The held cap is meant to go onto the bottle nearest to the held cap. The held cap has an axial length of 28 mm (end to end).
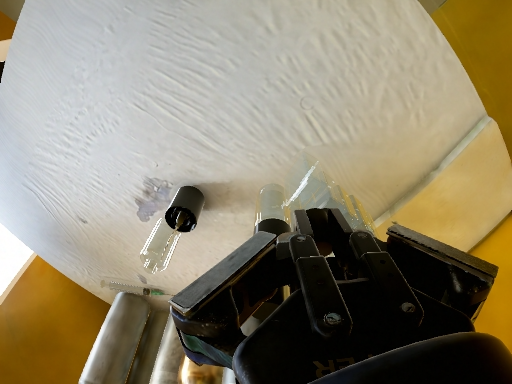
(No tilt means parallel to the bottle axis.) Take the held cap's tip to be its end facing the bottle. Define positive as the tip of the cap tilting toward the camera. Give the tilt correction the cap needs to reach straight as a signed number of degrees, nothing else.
-12
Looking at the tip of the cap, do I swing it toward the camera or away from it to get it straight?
Away
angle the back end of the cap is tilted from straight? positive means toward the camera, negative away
-12°
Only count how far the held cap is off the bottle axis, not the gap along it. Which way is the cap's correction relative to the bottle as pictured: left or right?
Left
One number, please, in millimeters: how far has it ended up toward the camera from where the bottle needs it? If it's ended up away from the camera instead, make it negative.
+3.7 mm
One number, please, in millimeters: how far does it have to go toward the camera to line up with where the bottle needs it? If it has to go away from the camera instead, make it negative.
-3.7 mm
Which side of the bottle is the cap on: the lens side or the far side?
the lens side
